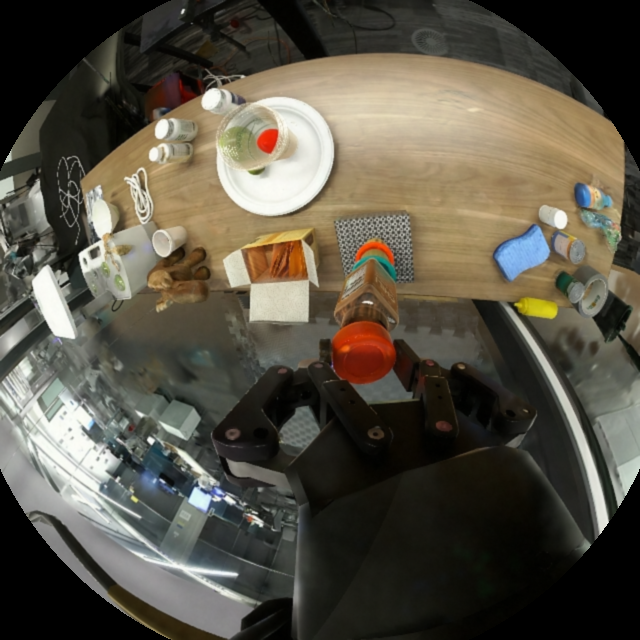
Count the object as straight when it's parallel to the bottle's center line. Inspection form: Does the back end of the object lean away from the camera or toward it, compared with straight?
The back end leans 3.3° toward the camera.
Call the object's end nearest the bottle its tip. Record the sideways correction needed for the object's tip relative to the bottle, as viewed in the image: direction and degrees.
Right, 13.4°
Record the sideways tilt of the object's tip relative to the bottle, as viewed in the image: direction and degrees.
Left, 13.4°
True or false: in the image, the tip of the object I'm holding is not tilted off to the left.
False
